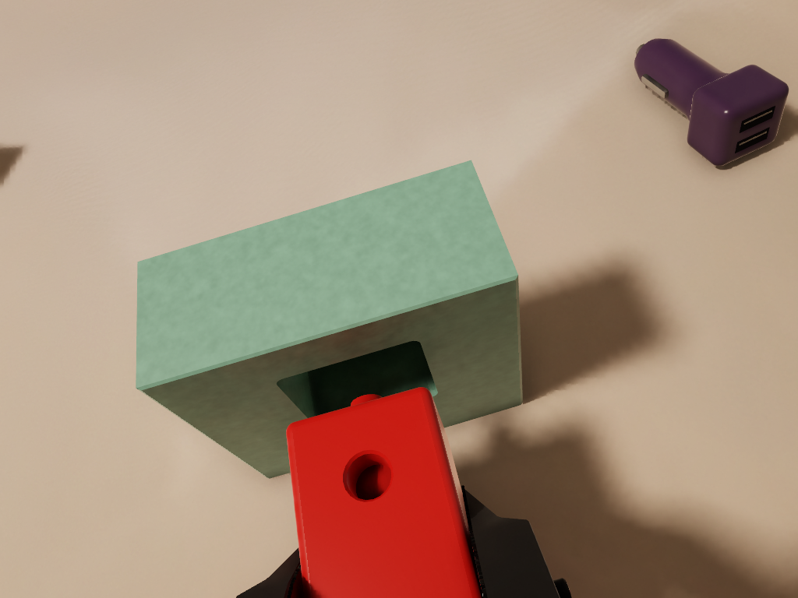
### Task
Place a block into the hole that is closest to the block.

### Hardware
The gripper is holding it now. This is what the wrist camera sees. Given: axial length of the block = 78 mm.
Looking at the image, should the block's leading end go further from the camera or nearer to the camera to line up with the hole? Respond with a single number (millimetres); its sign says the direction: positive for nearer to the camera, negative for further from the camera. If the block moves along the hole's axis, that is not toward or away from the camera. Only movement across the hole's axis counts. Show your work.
Leading end at (366, 398), hole at (363, 388)
Gap along the axis ≈ 4.0 mm
Pushed straight in, it lands at (363, 385)
Its miss has a component of 3.9 px nearer to the camera
Scale that way ≈ 1.59 px/mm
Offset = 3.9 / 1.59 = 2.5 mm
Answer: -2.5

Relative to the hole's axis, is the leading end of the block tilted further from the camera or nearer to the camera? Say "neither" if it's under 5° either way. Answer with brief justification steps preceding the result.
If it were straight, the block would be seen about 66° from end-on
It's seen about 65° from end-on
Its rear end leans 66 - 65 = 1° nearer to the camera, so its leading end points further from the camera
Answer: neither

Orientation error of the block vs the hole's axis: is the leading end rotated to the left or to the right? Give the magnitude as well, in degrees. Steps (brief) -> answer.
Leading end at (366, 398)
30 mm back along its center line: (388, 513)
If it were straight, that would be at (390, 513)
The difference has a component of 1.9 px to the left
At about 4.27 px/mm, that's 1.9 / 4.27 = 0.4 mm
Its rear end leans asin(0.4 / 30) = 1° that way, so its leading end points to the right
Answer: right, 1°

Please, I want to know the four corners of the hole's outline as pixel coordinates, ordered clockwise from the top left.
(273, 381), (418, 338), (438, 395), (318, 429)

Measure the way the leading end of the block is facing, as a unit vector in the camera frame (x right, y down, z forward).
[-0.20, -0.81, 0.55]

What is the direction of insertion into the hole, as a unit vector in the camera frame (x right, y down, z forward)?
[-0.22, -0.82, 0.53]

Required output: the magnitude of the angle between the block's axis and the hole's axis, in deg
1°
